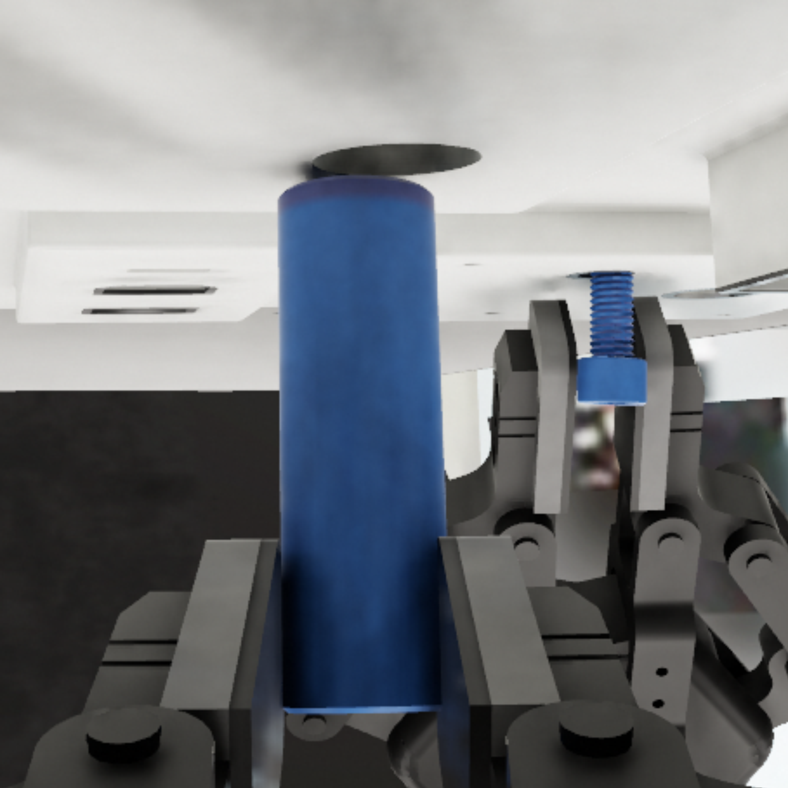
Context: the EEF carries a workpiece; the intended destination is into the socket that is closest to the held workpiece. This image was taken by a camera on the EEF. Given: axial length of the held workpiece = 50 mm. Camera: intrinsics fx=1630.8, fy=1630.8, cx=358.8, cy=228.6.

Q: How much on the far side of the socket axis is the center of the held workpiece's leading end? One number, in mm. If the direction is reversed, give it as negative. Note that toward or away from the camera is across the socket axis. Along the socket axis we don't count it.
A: 3.1
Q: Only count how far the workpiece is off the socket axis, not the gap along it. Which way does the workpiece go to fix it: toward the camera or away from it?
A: Toward the camera, 3.1 mm.
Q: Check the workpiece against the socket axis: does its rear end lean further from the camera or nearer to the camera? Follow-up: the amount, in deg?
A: 6.4° nearer
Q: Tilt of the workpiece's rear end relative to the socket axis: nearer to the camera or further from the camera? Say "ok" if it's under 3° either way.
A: Nearer
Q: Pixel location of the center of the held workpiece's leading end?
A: x=355, y=196
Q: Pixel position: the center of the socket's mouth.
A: x=397, y=161
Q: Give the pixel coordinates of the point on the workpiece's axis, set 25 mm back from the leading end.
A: x=360, y=441
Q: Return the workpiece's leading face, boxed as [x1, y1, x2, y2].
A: [277, 173, 434, 217]
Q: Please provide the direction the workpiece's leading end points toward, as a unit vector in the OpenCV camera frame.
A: [-0.02, -0.97, 0.26]
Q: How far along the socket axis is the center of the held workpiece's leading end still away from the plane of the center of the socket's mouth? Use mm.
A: 2.9 mm
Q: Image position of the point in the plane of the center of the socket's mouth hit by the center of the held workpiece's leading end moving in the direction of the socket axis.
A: x=355, y=168
